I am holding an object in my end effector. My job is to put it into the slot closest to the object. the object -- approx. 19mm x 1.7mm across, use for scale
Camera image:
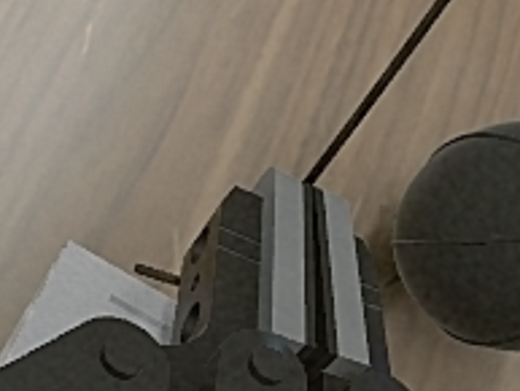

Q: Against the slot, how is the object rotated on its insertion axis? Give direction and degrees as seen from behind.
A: Anticlockwise 16°
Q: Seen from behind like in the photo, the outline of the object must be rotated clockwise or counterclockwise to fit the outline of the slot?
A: clockwise
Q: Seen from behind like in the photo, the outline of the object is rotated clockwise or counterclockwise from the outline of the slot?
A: counterclockwise
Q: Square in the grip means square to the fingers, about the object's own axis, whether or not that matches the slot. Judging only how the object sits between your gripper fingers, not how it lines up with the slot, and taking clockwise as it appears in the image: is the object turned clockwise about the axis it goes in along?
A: No
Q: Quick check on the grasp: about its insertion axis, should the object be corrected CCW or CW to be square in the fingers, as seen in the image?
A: CW
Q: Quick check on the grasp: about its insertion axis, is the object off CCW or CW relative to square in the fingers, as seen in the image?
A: CCW
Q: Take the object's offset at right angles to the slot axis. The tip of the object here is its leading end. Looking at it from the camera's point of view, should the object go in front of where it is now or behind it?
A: front
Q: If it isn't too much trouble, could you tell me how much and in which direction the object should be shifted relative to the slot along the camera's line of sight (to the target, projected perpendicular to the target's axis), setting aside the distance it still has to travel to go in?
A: 2.4 mm toward the camera
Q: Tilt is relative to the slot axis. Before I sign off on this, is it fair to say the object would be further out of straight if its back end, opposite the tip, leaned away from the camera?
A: No
